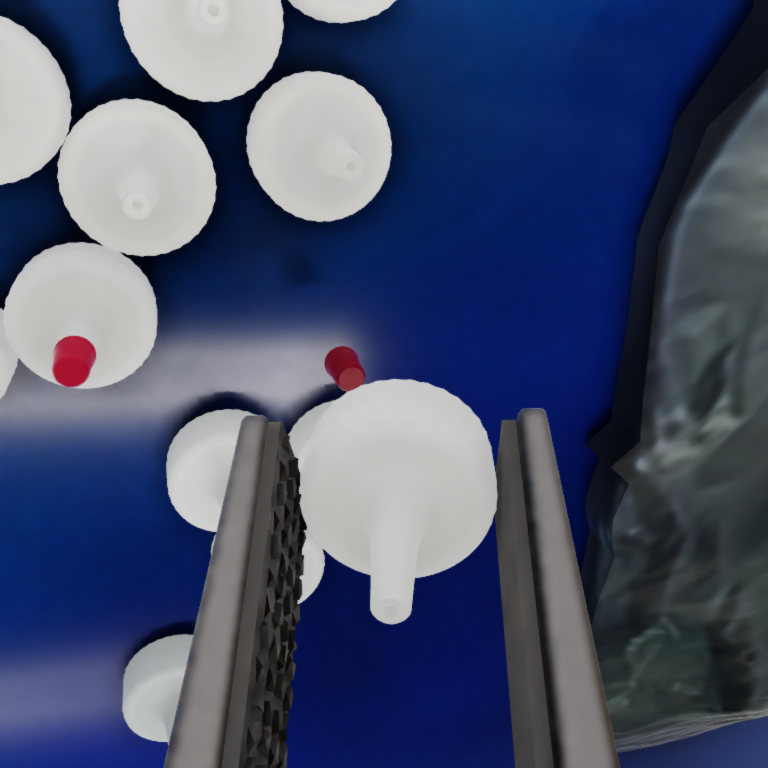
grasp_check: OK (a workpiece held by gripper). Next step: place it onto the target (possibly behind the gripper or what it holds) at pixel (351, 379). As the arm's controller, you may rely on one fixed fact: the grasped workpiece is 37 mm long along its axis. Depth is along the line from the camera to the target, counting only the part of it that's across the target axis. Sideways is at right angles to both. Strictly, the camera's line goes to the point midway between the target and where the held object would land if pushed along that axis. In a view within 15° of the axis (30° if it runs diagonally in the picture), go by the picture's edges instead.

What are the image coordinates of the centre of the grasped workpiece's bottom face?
[399, 460]
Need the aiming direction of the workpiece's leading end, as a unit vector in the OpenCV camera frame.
[0.05, -0.43, 0.90]
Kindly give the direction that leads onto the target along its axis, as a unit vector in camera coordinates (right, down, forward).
[-0.29, -0.41, 0.86]
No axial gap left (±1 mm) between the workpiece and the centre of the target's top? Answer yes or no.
No
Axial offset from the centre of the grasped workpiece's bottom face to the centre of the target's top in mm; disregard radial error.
36.5 mm
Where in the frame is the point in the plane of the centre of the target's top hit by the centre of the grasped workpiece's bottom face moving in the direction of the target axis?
[350, 378]
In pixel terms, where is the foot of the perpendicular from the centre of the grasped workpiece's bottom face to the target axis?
[401, 461]
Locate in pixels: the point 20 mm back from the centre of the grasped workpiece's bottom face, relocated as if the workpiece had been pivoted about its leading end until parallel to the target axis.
[438, 526]
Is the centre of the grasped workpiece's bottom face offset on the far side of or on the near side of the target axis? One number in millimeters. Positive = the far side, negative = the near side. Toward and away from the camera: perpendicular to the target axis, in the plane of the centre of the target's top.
-0.4
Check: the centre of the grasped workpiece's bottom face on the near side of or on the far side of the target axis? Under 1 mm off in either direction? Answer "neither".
neither
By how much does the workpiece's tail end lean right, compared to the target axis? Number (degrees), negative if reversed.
-17.4
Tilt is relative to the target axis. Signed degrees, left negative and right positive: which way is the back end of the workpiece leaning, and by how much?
-17.4°
